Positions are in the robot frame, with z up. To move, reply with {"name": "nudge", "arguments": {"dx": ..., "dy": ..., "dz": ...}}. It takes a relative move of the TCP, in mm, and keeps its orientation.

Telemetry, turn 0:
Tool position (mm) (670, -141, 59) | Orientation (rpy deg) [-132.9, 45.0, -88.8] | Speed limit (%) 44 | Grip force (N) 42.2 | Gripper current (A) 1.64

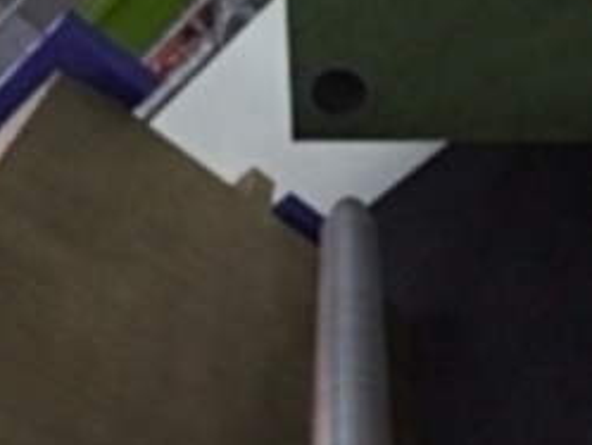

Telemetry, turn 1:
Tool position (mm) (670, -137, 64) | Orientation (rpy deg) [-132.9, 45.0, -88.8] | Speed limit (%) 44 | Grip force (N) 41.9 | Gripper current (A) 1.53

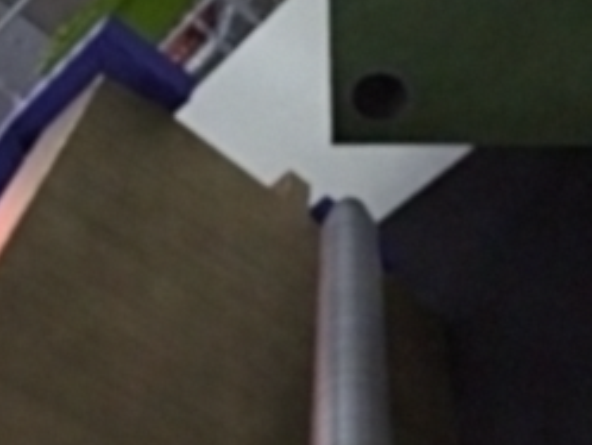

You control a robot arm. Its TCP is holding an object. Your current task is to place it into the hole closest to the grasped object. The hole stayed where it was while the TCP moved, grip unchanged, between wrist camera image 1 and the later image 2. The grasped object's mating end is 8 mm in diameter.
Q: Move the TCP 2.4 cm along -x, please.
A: {"name": "nudge", "arguments": {"dx": -24, "dy": 0, "dz": 0}}

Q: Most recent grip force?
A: 41.9 N

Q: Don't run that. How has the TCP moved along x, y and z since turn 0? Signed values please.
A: (0, 4, 5)

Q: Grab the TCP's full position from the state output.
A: (670, -137, 64)
